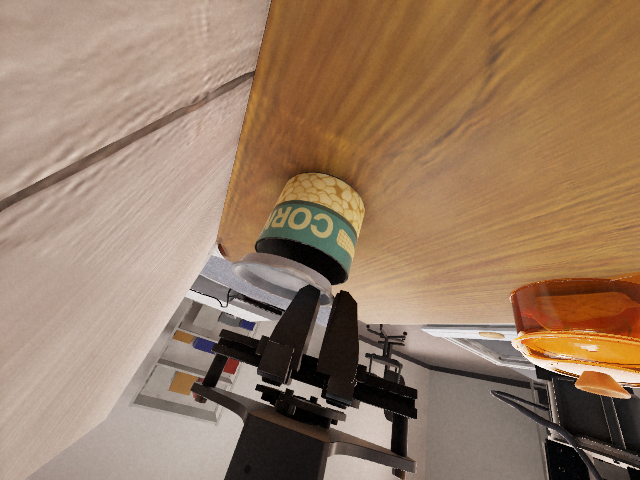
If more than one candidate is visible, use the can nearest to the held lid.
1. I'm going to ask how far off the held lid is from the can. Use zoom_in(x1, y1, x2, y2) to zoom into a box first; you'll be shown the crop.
zoom_in(160, 160, 360, 360)
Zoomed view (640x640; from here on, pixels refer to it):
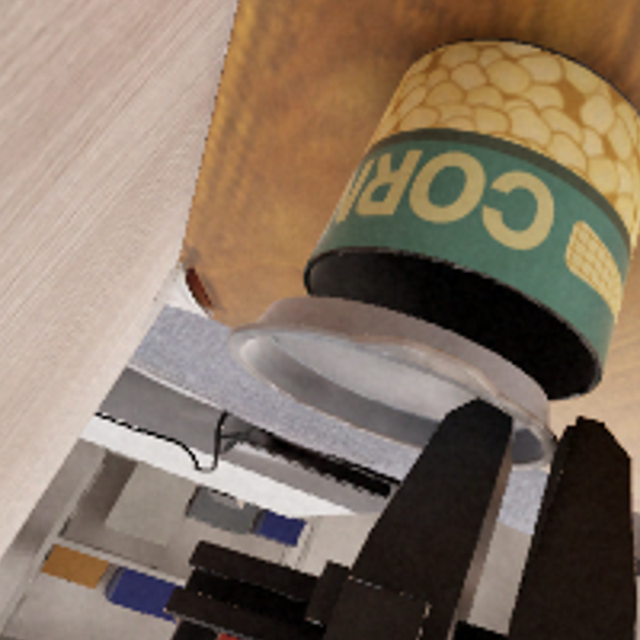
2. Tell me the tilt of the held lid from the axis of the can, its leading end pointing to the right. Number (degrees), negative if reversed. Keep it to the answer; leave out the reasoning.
-1.0
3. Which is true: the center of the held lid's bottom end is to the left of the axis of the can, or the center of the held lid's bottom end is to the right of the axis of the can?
left
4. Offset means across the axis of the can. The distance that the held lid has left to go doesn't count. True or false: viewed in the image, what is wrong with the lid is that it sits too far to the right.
False
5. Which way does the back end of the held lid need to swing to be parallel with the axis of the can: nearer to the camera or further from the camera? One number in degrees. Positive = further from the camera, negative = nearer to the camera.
-1.4
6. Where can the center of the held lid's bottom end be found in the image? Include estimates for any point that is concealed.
(407, 368)
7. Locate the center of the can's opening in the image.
(450, 335)
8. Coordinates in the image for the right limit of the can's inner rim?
(588, 388)
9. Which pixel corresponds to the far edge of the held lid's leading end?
(397, 402)
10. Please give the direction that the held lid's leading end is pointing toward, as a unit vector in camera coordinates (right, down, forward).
[0.28, -0.84, 0.46]
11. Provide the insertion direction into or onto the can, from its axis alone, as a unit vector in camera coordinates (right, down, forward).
[0.29, -0.83, 0.48]
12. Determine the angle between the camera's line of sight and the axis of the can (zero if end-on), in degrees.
68.9°
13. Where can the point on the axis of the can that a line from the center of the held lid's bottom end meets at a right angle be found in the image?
(433, 379)
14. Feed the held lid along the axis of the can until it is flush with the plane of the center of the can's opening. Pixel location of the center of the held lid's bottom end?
(425, 325)
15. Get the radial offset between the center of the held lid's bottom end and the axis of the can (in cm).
0.56 cm
